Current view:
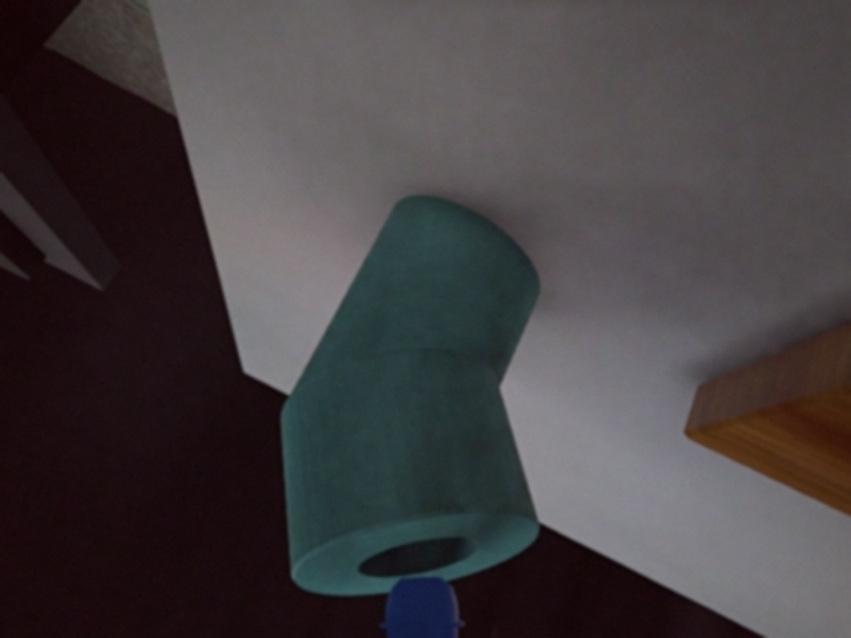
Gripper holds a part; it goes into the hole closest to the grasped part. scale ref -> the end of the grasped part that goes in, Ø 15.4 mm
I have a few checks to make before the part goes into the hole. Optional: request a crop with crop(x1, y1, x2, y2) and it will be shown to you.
crop(310, 428, 520, 638)
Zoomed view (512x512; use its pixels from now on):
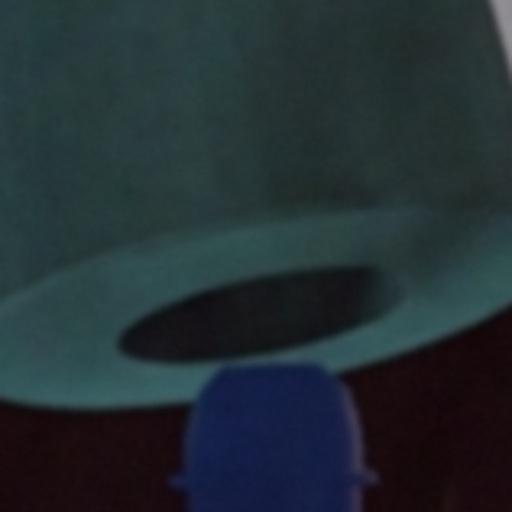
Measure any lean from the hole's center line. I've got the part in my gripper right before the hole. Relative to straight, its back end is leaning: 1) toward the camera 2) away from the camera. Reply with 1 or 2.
2
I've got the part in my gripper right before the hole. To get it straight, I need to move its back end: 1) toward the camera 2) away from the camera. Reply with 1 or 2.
1
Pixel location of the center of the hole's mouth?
[266, 318]
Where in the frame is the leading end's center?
[271, 366]
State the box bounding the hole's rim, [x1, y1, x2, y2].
[116, 265, 413, 365]
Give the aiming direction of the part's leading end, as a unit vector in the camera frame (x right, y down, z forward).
[-0.02, -0.91, 0.42]
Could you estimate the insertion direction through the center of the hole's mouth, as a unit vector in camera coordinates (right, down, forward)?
[-0.19, -0.81, 0.56]
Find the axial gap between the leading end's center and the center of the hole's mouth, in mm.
3.0
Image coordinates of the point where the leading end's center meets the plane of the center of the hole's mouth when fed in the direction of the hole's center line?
[263, 318]
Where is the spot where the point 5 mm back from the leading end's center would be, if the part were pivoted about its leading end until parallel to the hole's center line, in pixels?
[286, 448]
